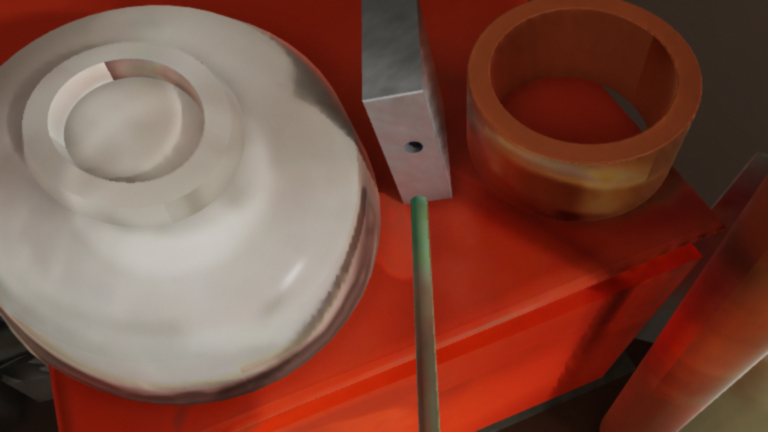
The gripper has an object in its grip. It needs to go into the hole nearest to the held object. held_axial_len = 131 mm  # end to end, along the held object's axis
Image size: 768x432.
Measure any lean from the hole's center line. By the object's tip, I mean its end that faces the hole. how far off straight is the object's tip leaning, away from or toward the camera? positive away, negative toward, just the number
+4°
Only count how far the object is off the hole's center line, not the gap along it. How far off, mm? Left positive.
-1 mm
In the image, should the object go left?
Yes
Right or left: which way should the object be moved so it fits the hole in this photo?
left
